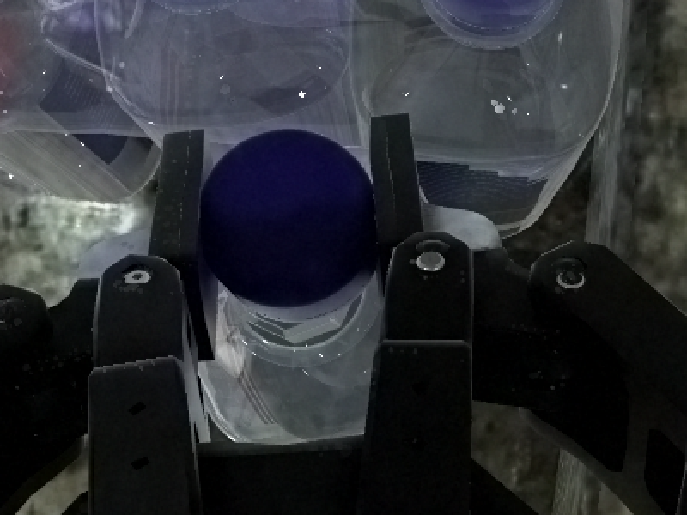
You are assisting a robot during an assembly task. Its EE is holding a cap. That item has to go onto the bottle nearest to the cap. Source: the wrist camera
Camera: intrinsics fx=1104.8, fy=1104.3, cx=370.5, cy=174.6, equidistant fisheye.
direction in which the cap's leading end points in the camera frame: [0.04, 0.27, 0.96]
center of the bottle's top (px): (288, 270)
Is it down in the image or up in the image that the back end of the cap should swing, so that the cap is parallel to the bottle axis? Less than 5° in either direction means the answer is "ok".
ok
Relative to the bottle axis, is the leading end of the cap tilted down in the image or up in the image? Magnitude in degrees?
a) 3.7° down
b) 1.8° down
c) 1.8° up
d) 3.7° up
a
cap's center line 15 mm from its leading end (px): (287, 219)
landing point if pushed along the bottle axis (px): (299, 242)
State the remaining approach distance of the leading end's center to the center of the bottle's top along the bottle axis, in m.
Can't tell exactly from nearly end-on: probably 0.0000 to 0.0170 m. A side view would settle it.
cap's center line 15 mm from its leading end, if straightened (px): (288, 225)
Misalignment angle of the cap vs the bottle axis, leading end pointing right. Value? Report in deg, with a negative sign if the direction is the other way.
+0.6
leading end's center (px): (297, 239)
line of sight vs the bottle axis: 9.2°
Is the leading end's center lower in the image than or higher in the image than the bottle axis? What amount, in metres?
0.0049 m higher
